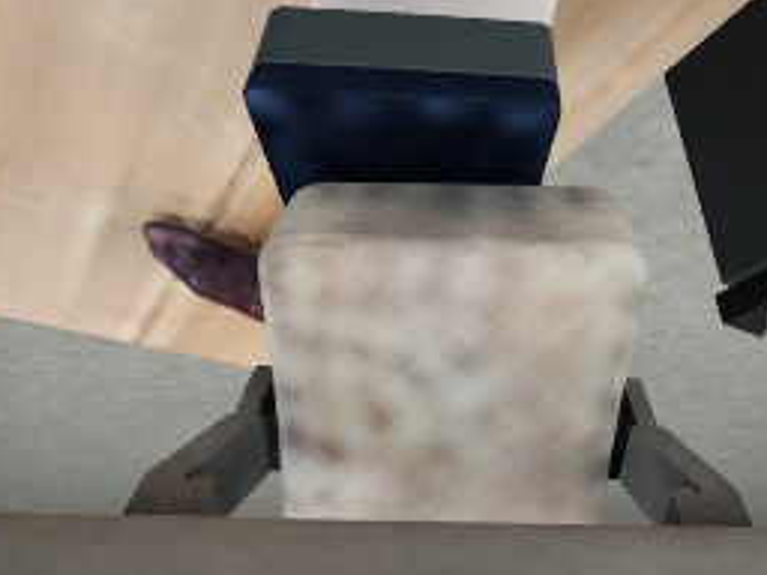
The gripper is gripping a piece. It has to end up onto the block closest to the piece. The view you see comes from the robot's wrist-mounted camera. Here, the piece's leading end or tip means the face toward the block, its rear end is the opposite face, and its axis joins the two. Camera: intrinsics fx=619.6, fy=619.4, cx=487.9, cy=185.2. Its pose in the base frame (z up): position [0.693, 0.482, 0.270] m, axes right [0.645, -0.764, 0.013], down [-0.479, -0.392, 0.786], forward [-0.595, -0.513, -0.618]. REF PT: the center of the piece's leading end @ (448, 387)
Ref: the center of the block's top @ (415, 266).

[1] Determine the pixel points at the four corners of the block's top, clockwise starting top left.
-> (237, 90), (565, 101), (509, 360), (330, 358)

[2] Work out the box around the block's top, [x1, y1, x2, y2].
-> [237, 90, 565, 360]

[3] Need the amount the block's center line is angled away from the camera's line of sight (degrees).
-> 59°

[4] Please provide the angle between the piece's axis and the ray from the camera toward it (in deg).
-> 43°

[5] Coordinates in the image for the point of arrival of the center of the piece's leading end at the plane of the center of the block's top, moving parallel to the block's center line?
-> (451, 285)

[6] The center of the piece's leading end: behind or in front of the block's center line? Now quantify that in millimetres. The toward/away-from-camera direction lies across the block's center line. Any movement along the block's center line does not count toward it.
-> behind, 9.8 mm

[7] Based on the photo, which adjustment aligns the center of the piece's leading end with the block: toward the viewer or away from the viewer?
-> toward

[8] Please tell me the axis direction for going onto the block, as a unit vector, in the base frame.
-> [0.00, 0.00, -1.00]

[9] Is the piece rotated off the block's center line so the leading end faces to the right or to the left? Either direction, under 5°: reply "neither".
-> neither

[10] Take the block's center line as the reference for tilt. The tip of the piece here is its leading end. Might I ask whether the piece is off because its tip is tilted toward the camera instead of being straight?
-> No

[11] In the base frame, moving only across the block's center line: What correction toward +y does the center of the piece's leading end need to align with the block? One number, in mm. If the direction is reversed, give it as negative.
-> 14.0

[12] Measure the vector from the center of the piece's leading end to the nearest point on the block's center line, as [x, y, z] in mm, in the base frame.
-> [2.1, 14.0, 0.0]

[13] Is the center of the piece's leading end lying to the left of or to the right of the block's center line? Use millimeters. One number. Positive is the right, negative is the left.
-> 10.3

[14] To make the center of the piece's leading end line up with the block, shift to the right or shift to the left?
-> left

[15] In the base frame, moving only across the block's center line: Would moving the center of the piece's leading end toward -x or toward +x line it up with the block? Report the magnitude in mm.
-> +x, 2.1 mm
